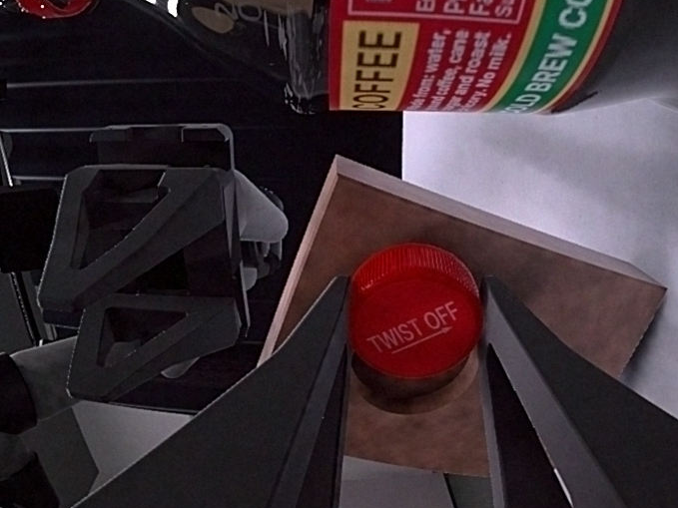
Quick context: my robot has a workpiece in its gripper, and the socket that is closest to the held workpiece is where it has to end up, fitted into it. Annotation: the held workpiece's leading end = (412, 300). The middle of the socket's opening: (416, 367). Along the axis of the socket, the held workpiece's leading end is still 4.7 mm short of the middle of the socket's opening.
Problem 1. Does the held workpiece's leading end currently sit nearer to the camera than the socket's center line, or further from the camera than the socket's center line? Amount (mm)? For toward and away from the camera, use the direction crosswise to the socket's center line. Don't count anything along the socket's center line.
Nearer, 22.9 mm
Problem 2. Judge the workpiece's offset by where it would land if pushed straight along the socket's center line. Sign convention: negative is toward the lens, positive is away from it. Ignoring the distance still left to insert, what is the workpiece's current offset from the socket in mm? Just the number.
-22.9
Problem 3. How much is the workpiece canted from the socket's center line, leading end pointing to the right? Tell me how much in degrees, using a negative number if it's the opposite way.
8.0
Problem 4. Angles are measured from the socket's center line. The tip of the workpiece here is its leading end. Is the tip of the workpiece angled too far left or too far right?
Too far right
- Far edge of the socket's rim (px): (431, 411)
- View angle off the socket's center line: 37.3°
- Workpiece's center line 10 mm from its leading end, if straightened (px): (420, 321)
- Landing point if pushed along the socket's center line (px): (409, 291)
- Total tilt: 8.1°
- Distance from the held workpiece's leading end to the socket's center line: 23.3 mm
